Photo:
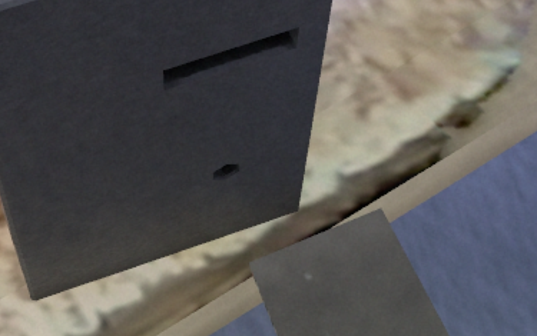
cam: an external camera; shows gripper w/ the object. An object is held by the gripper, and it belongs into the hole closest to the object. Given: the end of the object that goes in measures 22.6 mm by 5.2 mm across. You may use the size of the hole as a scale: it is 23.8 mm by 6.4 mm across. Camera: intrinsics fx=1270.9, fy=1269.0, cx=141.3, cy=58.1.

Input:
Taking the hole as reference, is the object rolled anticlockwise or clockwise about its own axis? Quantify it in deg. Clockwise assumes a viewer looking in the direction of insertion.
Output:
Anticlockwise, 8°
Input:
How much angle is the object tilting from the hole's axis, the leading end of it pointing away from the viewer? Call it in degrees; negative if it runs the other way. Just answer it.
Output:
-3
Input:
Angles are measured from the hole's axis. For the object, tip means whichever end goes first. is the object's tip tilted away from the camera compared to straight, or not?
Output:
no
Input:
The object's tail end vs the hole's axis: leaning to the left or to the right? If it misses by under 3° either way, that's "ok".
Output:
ok
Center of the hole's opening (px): (231, 58)
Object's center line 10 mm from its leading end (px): (343, 299)
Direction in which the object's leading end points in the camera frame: [-0.35, -0.81, 0.47]
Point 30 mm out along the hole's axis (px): (303, 214)
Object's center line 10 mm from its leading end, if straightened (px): (342, 299)
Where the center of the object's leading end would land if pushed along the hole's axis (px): (231, 59)
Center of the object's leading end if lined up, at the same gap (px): (315, 240)
